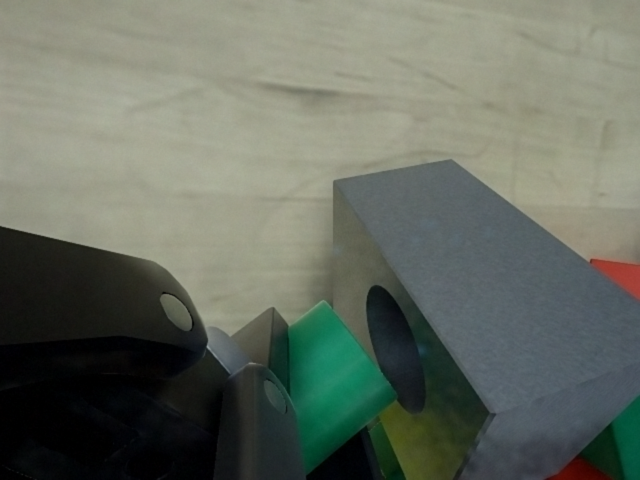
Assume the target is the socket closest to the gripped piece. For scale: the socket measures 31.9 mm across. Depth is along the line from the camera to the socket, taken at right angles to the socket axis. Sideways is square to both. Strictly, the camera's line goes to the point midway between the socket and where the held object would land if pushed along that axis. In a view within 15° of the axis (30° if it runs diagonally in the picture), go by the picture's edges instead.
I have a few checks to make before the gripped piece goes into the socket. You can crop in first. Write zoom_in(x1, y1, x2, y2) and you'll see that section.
zoom_in(250, 190, 540, 480)
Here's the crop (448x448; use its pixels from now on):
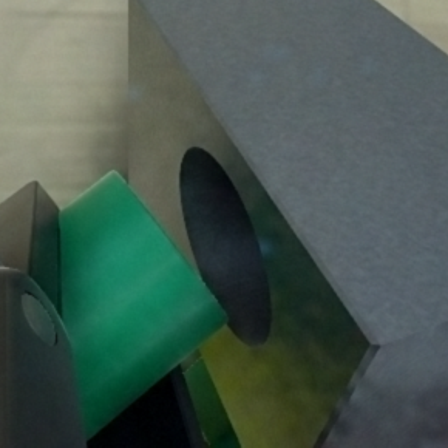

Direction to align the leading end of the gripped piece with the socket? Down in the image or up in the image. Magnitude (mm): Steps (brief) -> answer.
Leading end at (169, 241), socket at (218, 243)
Gap along the axis ≈ 7.0 mm
Pushed straight in, it lands at (207, 230)
Its miss has a component of 15.6 px up in the image
Scale that way ≈ 6.36 px/mm
Offset = 15.6 / 6.36 = 2.5 mm
=> down, 2.5 mm

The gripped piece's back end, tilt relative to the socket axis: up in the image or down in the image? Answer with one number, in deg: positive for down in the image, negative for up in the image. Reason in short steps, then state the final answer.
Leading end at (169, 241)
10 mm back along its center line: (121, 279)
If it were straight, that would be at (111, 257)
The difference has a component of 24.0 px down in the image
At about 6.47 px/mm, that's 24.0 / 6.47 = 3.7 mm
Its back end leans asin(3.7 / 10) = 22° that way, so its leading end points up in the image
=> +22

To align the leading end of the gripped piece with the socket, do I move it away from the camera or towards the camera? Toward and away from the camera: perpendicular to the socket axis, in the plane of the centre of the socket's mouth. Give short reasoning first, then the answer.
Leading end at (169, 241), socket at (218, 243)
Gap along the axis ≈ 7.0 mm
Pushed straight in, it lands at (207, 230)
Its miss has a component of 6.0 px away from the camera
Scale that way ≈ 1.94 px/mm
Offset = 6.0 / 1.94 = 3.1 mm
=> towards

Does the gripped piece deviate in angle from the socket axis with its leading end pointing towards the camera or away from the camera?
towards

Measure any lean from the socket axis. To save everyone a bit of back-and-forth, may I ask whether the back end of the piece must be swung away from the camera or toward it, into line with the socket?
Toward
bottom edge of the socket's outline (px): (252, 347)
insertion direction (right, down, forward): [0.95, -0.21, 0.22]
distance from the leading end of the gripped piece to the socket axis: 3.9 mm
